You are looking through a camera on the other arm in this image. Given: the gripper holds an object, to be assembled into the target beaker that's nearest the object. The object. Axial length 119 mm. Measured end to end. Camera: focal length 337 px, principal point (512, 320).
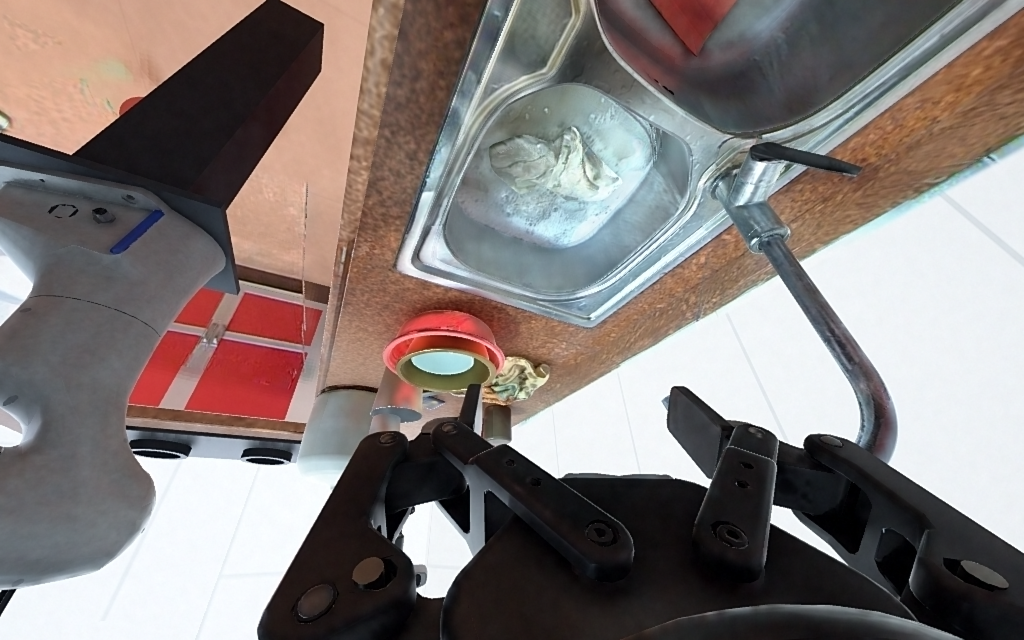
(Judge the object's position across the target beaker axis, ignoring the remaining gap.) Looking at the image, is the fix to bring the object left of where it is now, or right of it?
The fix is to bring it right.
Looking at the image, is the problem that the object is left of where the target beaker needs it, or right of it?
It's left of it.
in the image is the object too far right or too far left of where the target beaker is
too far left
